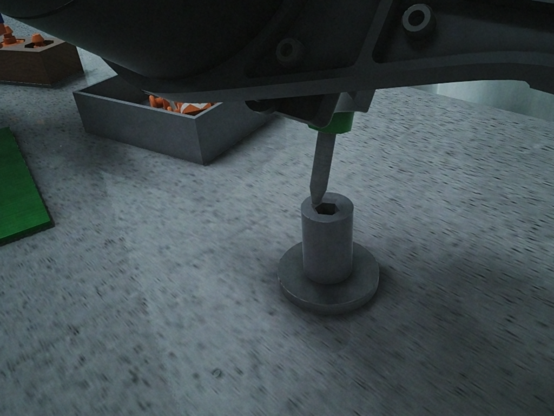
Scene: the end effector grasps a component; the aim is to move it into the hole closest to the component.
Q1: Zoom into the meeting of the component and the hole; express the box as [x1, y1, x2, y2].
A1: [260, 120, 380, 240]
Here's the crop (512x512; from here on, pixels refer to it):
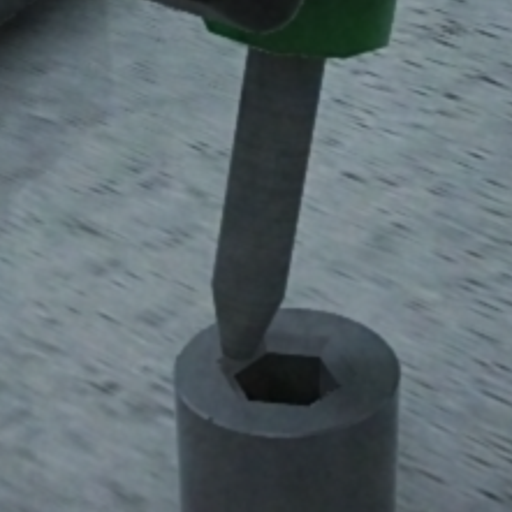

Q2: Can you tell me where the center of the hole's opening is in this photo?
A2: (286, 367)

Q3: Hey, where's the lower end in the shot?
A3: (237, 355)

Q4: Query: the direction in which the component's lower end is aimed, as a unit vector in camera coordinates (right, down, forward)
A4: [-0.11, 0.89, 0.44]

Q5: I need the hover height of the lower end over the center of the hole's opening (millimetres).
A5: 3.5 mm

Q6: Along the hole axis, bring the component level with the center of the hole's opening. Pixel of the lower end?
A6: (238, 385)

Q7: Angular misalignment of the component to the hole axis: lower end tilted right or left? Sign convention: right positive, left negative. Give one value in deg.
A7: -10

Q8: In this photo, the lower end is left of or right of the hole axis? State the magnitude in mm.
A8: left, 4.6 mm

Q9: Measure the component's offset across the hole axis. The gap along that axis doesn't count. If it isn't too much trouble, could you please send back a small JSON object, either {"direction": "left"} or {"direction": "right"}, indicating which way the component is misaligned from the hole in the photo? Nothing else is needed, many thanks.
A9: {"direction": "left"}

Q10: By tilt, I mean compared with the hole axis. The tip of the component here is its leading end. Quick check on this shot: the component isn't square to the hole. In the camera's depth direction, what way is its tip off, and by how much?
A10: Toward the camera, 9°

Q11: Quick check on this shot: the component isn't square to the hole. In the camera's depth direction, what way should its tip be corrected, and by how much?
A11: Away from the camera, 9°

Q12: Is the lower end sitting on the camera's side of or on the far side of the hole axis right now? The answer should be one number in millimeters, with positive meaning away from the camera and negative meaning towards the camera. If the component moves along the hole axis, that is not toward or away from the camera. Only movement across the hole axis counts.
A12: -2.8
